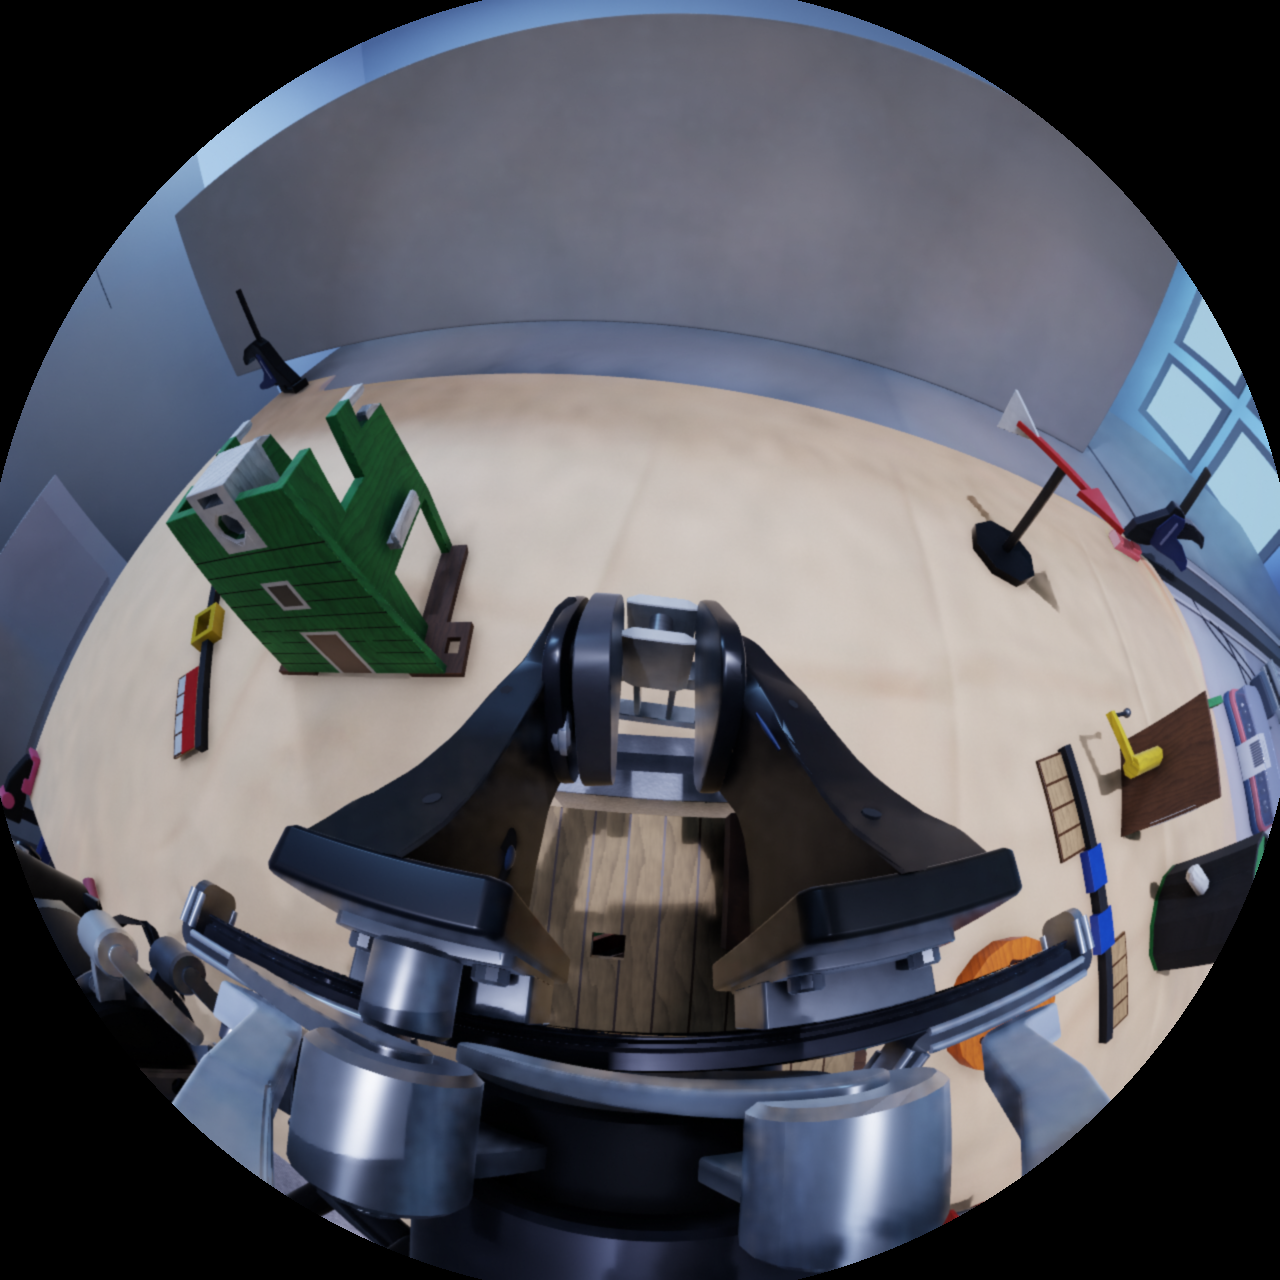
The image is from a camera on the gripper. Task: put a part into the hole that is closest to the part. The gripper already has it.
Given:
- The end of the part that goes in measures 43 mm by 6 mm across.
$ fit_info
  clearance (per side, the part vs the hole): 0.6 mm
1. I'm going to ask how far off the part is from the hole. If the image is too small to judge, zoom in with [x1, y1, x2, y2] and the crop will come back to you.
[560, 550, 820, 810]
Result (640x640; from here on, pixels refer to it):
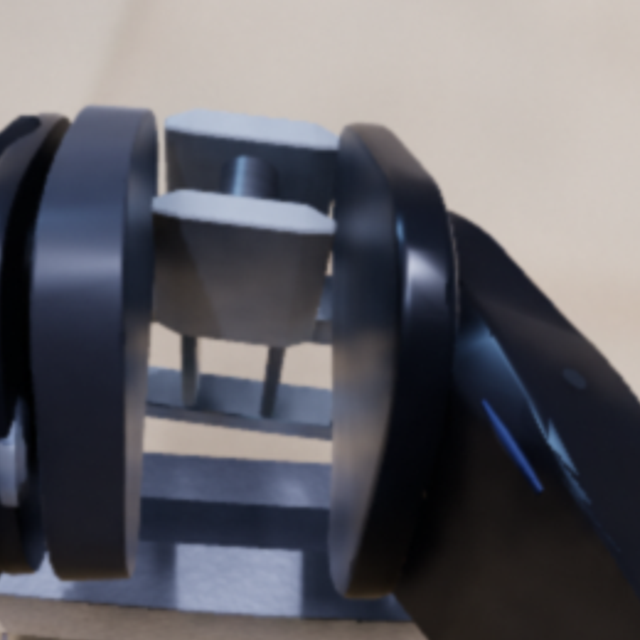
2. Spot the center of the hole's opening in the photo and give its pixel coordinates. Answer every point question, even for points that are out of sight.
(214, 523)
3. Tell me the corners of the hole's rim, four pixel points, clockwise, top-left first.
(76, 491), (356, 509), (355, 553), (70, 534)
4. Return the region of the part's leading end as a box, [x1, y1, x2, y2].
[88, 386, 365, 448]
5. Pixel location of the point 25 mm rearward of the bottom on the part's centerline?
(233, 347)
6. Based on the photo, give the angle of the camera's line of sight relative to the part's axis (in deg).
21
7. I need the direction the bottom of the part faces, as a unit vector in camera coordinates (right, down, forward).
[-0.01, 0.52, 0.85]
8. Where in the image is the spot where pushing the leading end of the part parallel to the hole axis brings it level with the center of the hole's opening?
(225, 450)
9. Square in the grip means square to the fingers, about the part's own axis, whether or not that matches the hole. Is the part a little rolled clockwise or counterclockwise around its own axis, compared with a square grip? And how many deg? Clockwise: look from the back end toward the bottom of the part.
5 degrees clockwise
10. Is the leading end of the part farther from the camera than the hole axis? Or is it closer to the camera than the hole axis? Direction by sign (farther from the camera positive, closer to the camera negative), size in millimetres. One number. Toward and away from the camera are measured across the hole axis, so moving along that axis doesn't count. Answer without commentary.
+12.3
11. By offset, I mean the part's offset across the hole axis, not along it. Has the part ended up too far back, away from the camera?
Yes
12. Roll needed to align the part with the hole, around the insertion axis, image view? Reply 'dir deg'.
ccw 4
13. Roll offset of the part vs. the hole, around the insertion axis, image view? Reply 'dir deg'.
cw 4
